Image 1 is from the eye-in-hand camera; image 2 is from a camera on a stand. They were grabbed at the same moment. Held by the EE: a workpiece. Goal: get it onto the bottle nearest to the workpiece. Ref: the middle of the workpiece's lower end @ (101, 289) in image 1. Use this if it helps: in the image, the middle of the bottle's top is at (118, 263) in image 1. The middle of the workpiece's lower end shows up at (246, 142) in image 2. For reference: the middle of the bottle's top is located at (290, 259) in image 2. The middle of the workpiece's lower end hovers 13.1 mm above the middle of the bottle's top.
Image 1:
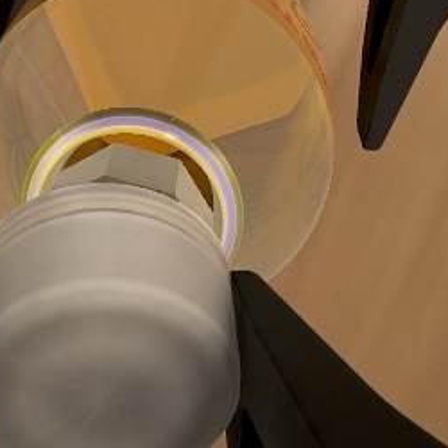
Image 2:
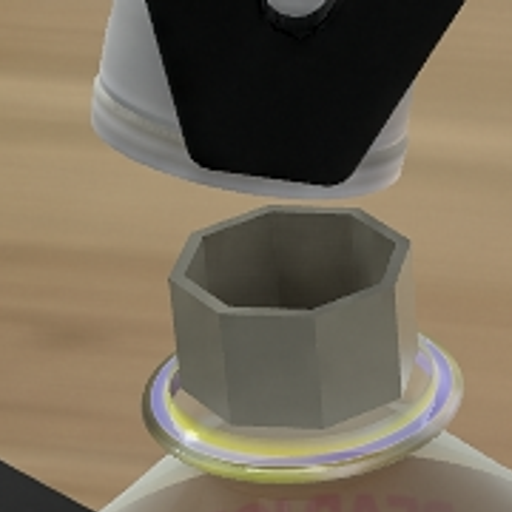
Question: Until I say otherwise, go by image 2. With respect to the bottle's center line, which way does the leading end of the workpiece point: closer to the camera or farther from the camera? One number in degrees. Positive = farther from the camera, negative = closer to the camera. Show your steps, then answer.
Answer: If it were straight, the workpiece would be seen about 64° from end-on
It's seen about 72° from end-on
Its back end leans 72 - 64 = 8° farther from the camera, so its leading end points closer to the camera
=> -8

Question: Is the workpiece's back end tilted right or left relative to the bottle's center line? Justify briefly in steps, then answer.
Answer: Leading end at (246, 142)
10 mm back along its center line: (263, 41)
If it were straight, that would be at (237, 45)
The difference has a component of 26.1 px right
At about 10.69 px/mm, that's 26.1 / 10.69 = 2.4 mm
Its back end leans asin(2.4 / 10) = 14° that way, so its leading end points left
=> Right
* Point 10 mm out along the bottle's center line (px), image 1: (108, 301)
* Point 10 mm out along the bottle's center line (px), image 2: (282, 167)
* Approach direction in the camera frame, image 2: [0.04, 0.83, 0.55]
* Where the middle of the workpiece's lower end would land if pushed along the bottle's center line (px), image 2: (258, 263)
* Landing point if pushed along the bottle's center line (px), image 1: (115, 240)
